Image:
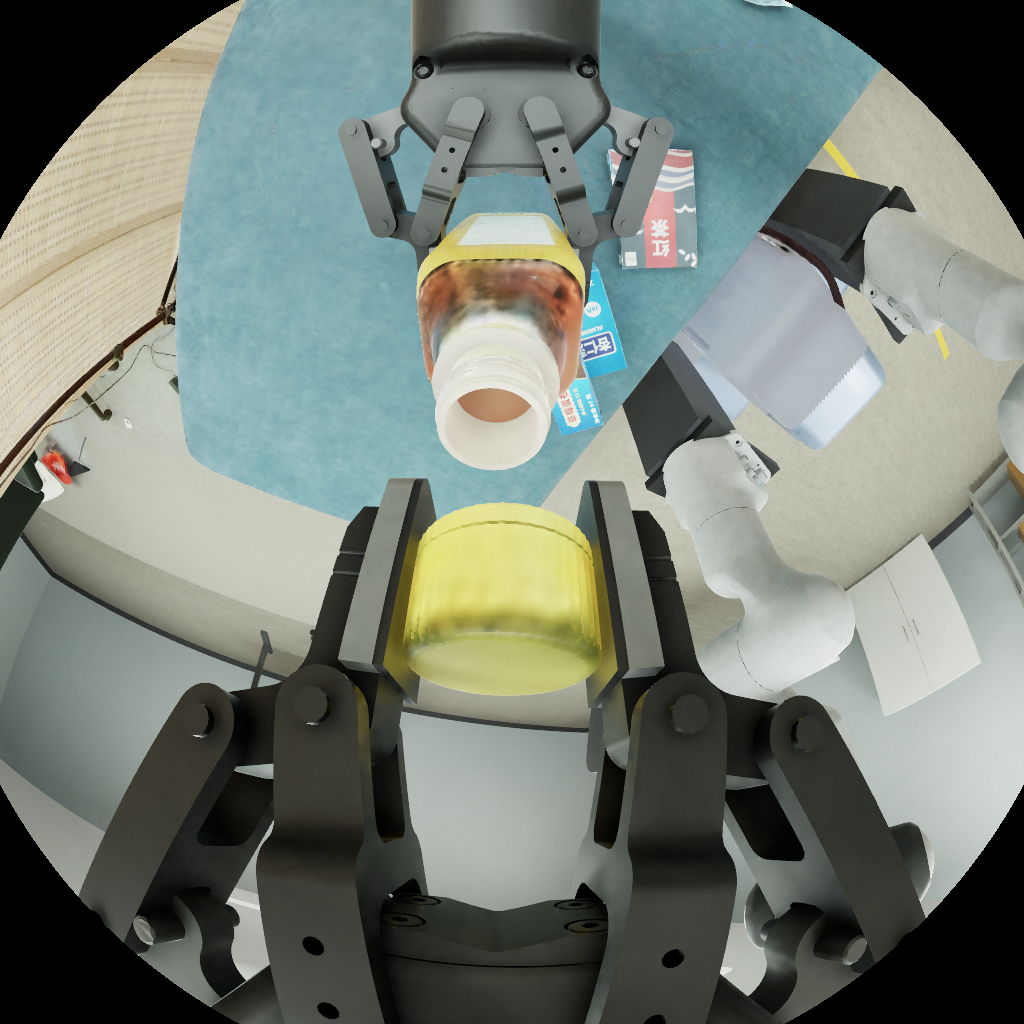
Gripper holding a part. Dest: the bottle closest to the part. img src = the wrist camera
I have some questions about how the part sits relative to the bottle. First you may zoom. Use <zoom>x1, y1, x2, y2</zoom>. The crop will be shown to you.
<zoom>260, 340, 750, 830</zoom>
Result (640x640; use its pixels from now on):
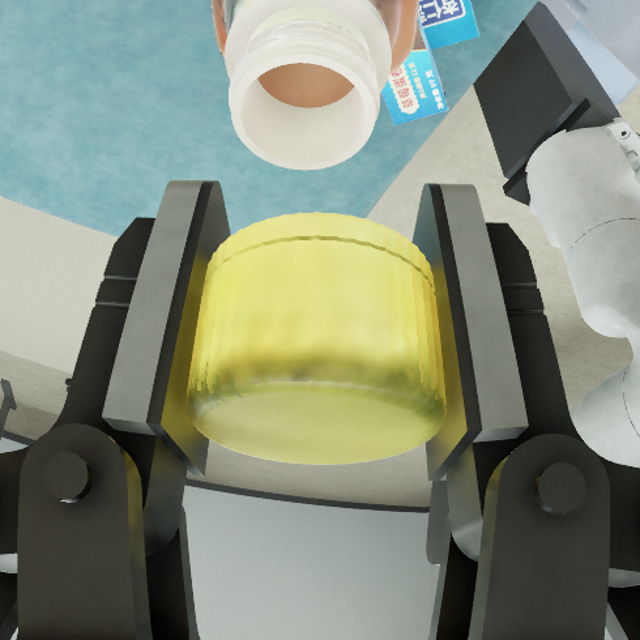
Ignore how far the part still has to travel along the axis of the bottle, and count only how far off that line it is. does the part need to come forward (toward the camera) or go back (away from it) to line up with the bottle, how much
forward, 5.0 mm
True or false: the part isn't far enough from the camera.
False
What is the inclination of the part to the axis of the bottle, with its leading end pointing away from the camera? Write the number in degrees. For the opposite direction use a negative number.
0
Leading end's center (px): [319, 285]
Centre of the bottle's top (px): [302, 116]
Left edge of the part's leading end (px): [207, 278]
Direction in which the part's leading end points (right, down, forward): [0.01, -0.75, 0.66]
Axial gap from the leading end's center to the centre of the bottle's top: 31.1 mm
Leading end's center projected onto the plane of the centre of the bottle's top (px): [324, 140]
